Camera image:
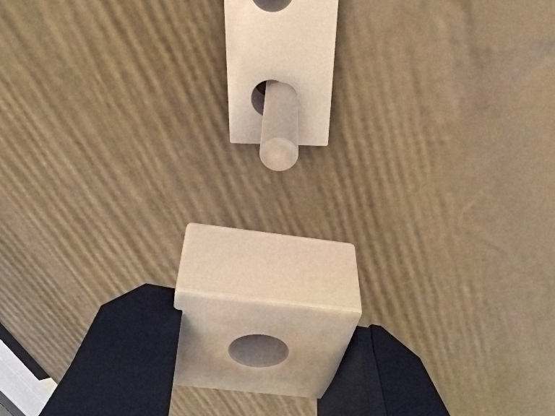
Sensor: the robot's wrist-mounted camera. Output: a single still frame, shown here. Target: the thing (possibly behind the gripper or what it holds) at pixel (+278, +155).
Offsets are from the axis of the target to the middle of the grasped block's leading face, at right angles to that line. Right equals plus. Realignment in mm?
2 mm
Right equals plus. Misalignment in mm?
-2 mm
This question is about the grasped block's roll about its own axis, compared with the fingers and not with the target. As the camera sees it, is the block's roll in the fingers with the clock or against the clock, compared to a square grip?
against the clock
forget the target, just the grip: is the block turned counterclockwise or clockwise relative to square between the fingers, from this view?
counterclockwise
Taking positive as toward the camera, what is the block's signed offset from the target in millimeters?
-8 mm
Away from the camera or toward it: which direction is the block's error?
Away from the camera.
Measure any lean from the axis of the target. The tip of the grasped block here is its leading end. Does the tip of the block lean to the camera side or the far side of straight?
It leans to the camera side, by 9.8°.
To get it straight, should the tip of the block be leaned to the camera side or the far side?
Lean it 9.8° to the far side.
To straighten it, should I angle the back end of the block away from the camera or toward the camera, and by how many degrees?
Toward the camera, 9.8 degrees
